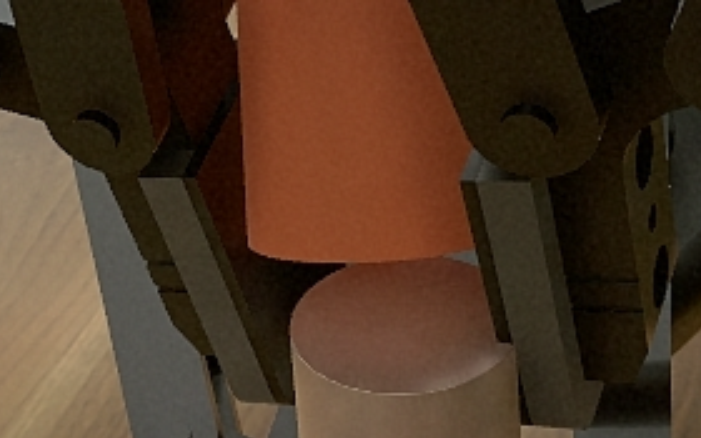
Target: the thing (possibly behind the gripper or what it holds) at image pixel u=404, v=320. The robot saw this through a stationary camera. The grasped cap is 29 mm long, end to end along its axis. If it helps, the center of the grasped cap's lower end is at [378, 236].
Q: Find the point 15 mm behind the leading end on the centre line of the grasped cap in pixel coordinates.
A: [373, 88]
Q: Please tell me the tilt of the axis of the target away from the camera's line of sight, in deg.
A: 53
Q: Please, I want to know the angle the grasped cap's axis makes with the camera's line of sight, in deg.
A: 79
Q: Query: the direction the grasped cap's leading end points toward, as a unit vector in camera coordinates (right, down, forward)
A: [0.09, 0.94, 0.32]
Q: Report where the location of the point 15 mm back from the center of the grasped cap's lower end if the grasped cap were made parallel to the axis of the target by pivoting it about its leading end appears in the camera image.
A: [372, 108]
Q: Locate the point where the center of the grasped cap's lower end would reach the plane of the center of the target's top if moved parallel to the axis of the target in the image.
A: [380, 286]
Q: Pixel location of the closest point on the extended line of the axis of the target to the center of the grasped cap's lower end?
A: [403, 269]
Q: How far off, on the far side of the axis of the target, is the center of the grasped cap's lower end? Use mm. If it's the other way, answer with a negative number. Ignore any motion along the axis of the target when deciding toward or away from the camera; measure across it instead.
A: 6.2
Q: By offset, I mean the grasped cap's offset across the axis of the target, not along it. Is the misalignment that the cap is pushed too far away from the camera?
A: Yes
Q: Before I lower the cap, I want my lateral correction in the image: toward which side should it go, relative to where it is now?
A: The right.
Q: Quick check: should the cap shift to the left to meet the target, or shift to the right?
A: It should shift to the right.
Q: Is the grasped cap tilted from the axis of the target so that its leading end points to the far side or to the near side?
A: Near side
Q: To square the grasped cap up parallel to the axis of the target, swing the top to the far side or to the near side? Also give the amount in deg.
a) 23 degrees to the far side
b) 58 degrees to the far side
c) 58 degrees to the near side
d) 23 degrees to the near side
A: d
